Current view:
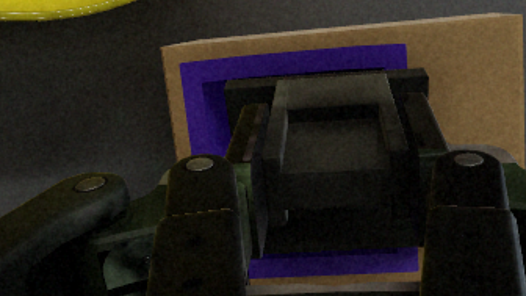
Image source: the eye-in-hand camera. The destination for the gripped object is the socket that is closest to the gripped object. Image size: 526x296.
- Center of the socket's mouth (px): [301, 168]
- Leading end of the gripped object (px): [330, 165]
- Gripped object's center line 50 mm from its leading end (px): [334, 260]
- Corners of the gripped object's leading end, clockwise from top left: [227, 79], [424, 66], [423, 242], [250, 250]
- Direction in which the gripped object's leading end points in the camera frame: [0.02, -0.42, 0.91]
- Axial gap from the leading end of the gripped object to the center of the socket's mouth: 11 mm
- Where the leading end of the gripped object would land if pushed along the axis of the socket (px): [332, 157]
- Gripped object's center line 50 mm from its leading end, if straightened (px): [318, 221]
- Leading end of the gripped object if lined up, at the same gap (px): [297, 177]
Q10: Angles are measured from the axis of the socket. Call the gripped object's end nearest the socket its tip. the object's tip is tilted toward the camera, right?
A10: yes
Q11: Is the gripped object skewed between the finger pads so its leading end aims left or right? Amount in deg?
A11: 0°
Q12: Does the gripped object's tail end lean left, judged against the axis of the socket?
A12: No
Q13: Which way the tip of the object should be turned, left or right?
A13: It should be turned to the right.
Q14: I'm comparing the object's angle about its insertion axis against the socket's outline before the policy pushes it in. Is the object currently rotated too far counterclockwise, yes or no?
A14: No.
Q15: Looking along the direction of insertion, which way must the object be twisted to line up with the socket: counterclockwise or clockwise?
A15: counterclockwise
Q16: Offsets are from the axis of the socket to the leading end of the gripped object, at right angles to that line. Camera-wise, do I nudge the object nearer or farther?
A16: farther
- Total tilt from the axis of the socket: 13°
